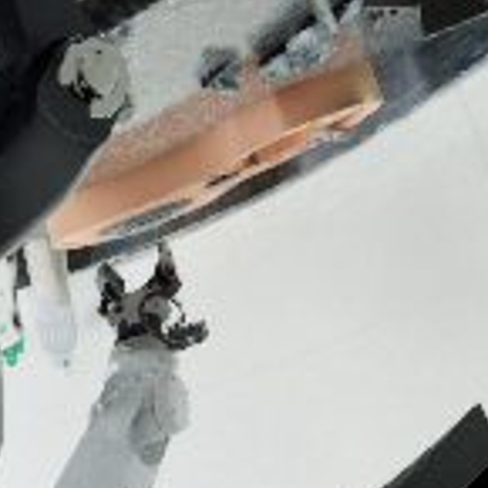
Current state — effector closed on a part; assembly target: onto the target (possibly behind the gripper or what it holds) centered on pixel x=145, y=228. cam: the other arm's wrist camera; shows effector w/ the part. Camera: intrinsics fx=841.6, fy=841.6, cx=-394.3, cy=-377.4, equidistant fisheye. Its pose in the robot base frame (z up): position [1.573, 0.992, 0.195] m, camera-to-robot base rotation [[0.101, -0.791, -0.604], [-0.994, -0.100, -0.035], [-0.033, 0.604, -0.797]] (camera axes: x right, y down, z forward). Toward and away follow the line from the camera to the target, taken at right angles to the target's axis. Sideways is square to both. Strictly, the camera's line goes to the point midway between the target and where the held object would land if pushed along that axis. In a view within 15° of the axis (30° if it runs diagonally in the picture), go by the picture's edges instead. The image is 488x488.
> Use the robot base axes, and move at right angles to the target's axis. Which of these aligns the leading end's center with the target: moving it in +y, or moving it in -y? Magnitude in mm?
Can't tell exactly from this view: somewhere between 27.0 mm -y and 4.0 mm -y. I'd look again from closer, or from another side.
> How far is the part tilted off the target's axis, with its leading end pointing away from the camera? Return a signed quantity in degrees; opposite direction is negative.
5
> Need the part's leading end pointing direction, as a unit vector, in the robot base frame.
[-0.10, -0.01, -0.99]
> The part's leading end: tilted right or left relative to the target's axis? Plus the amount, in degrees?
3 deg left
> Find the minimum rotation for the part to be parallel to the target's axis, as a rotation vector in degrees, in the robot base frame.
[1, -6, 0]
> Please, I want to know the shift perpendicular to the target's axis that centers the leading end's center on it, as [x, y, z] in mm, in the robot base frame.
[10.0, -13.9, 0.0]
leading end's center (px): (137, 253)
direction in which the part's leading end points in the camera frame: [0.03, -0.52, 0.85]
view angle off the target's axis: 84 deg
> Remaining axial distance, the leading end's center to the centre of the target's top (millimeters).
Can't tell exactly at this size: about 0 to 110 mm. A closer look would settle it.
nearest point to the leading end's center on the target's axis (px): (150, 249)
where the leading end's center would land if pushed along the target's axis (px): (133, 232)
